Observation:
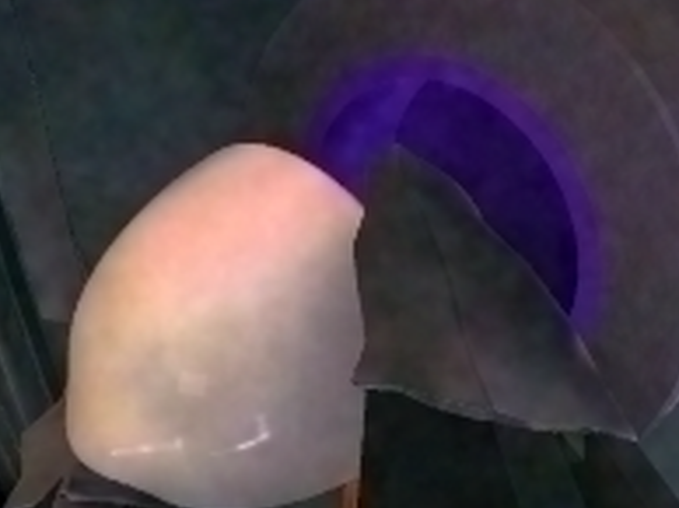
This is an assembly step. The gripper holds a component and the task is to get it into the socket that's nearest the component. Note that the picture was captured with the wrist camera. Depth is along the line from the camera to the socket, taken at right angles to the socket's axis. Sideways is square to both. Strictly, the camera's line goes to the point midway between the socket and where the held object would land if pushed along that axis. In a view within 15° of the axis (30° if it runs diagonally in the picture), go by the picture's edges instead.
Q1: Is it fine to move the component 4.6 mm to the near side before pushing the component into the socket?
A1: No. Tilt the component's rear end 6° toward the top of the picture and 8° to the near side, pivoting on its leading end. Then make that move, and guide it straight in.
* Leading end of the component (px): x=308, y=300
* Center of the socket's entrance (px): x=432, y=238
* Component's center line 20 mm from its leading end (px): x=169, y=389
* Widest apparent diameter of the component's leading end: 348 px
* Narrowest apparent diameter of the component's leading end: 187 px
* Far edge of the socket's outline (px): x=333, y=287
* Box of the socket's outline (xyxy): [313, 78, 578, 387]
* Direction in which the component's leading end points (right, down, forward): [0.69, -0.34, 0.64]
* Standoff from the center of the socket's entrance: 18.3 mm
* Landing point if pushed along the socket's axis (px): x=408, y=251
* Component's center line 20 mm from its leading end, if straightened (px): x=171, y=365
